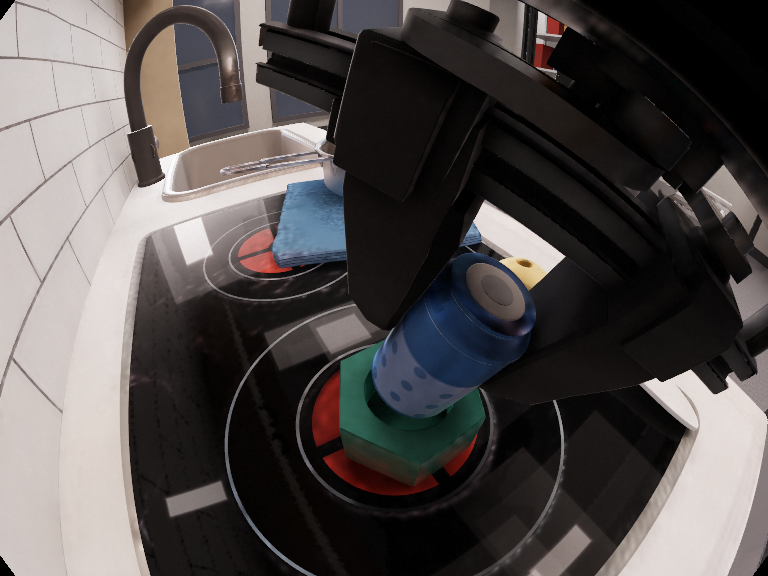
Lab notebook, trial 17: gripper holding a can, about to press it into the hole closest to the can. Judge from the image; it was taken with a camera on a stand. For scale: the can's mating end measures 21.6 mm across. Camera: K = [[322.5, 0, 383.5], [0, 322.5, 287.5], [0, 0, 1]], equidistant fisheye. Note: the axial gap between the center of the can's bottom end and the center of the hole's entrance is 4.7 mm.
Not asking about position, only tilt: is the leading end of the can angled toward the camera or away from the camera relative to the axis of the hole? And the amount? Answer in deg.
Away, 7°
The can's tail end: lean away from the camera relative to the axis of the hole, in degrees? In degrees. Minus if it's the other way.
-7
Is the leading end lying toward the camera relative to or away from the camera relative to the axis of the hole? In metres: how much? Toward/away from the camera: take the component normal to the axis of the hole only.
Away, 0.0002 m
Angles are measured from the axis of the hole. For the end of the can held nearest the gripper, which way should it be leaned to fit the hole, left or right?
left
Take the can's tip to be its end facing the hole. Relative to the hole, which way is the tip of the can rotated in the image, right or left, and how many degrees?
Left, 21 degrees
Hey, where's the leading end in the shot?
[412, 377]
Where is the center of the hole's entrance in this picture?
[409, 388]
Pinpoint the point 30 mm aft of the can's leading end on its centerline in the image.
[482, 306]
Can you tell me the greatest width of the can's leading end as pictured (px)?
88 px
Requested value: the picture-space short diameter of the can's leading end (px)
73 px
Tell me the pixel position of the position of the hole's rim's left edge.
[364, 382]
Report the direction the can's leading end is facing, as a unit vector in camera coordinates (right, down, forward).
[-0.34, 0.62, 0.71]
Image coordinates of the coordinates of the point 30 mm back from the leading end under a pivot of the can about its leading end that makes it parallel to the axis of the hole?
[425, 278]
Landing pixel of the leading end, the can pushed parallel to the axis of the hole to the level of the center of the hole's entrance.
[411, 388]
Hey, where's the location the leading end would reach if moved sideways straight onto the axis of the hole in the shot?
[411, 378]
